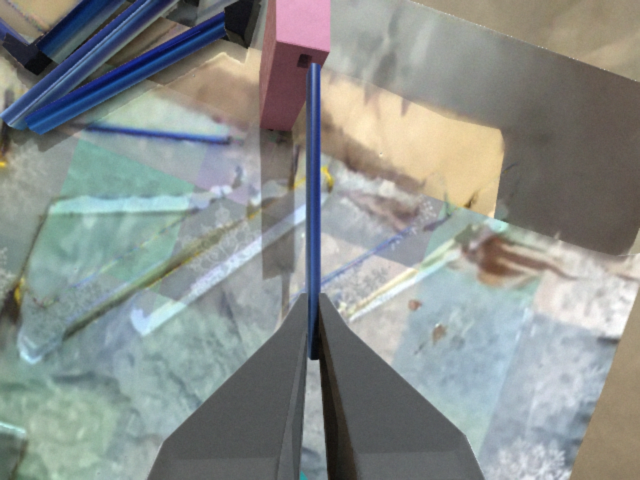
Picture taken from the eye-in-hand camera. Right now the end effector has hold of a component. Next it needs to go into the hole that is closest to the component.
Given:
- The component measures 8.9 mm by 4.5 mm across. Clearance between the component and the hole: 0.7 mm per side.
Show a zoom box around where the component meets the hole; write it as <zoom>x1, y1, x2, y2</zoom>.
<zoom>220, 30, 370, 180</zoom>
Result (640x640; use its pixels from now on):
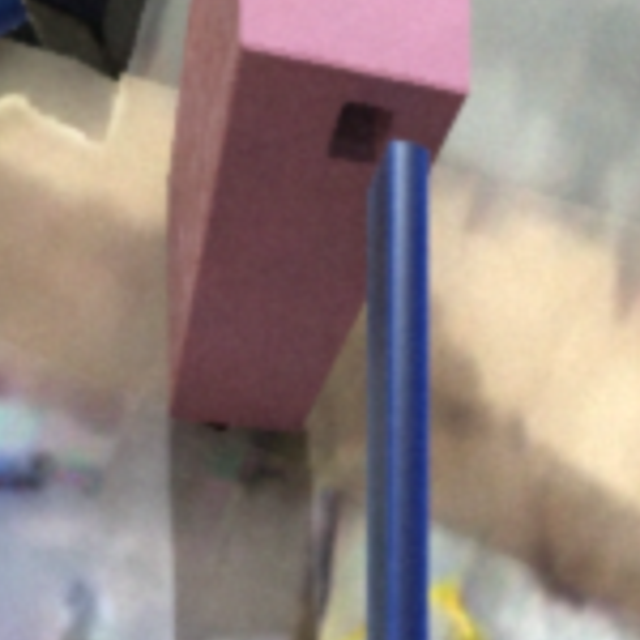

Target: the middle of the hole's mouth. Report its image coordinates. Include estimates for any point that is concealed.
(359, 134)

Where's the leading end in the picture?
(397, 169)

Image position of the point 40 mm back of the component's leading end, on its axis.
(397, 530)

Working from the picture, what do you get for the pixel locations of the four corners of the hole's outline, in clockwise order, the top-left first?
(344, 99), (397, 110), (374, 165), (324, 156)

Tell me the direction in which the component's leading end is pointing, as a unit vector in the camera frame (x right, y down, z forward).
[0.00, -1.00, 0.08]

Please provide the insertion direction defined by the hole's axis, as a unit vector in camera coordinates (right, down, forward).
[0.00, -1.00, -0.02]

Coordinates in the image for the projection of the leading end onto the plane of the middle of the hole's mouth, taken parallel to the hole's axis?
(397, 105)

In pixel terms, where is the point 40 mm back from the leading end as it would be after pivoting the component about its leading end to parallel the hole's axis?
(397, 543)

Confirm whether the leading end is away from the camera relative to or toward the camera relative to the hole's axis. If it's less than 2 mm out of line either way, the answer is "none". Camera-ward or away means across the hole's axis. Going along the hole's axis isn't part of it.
toward

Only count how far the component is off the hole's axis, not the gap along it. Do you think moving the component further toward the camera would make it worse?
Yes

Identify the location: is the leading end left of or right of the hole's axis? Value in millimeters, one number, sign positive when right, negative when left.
4.2

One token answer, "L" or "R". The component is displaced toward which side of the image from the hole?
R

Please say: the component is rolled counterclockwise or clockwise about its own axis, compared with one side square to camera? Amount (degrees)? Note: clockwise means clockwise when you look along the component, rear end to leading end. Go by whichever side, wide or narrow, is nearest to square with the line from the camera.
clockwise, 18 degrees

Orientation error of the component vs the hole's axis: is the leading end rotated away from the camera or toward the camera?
away
